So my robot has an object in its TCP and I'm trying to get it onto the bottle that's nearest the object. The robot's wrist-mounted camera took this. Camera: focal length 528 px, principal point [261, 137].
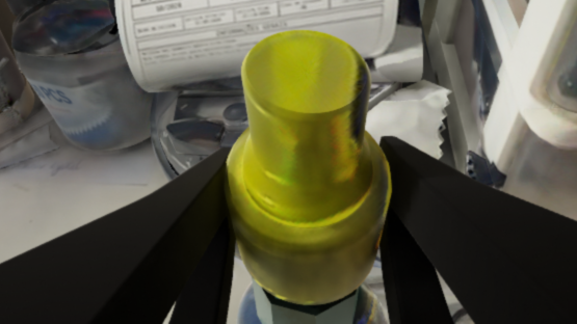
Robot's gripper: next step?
Tilt the object's back end 7° farther from the camera, pivoting on its bottom. Move the object 2.2 mm closer to the camera. Then push it straight on.
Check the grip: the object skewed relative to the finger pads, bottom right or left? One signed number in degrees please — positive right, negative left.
1
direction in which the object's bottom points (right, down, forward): [0.07, 0.59, 0.80]
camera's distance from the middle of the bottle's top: 11.4 cm
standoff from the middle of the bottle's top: 5.9 mm
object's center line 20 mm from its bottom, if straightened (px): [306, 173]
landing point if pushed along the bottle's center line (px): [306, 252]
